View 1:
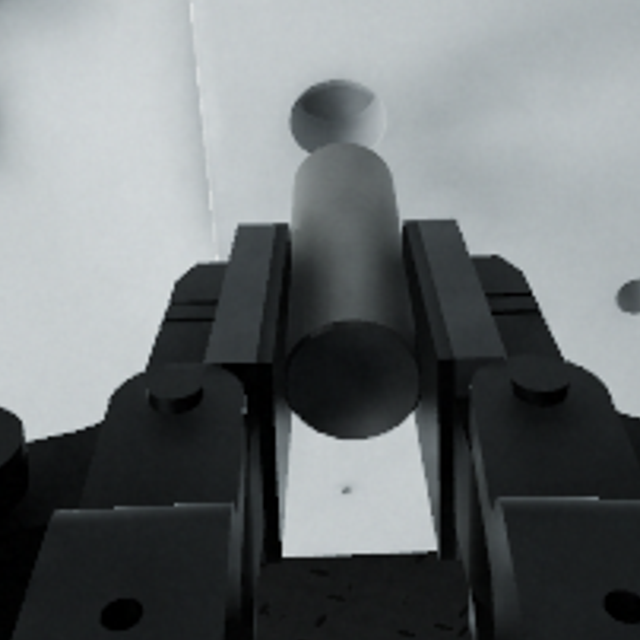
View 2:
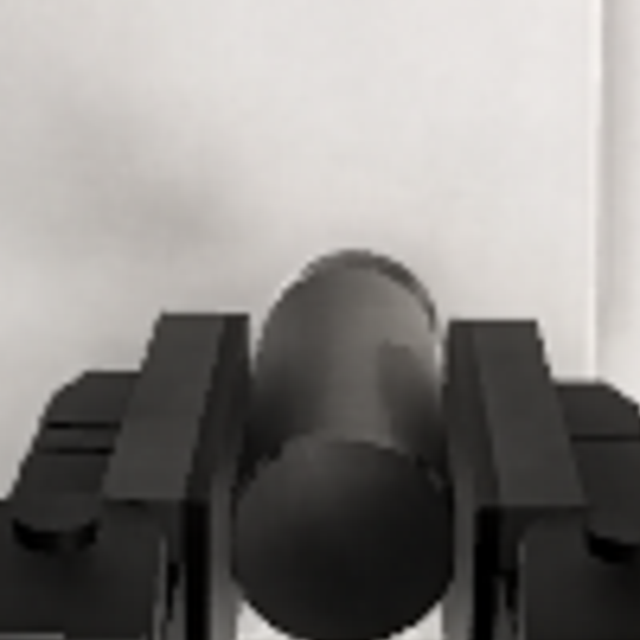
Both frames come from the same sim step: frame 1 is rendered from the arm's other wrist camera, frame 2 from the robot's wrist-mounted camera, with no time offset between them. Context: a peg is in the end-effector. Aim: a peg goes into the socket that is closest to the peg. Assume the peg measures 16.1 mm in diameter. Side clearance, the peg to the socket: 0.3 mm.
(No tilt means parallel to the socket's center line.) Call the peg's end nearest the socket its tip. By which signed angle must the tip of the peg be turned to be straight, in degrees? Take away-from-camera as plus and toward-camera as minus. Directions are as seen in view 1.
-10°

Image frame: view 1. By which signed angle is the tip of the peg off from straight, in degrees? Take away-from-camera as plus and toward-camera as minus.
+10°

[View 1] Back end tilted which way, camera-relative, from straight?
Toward the camera.
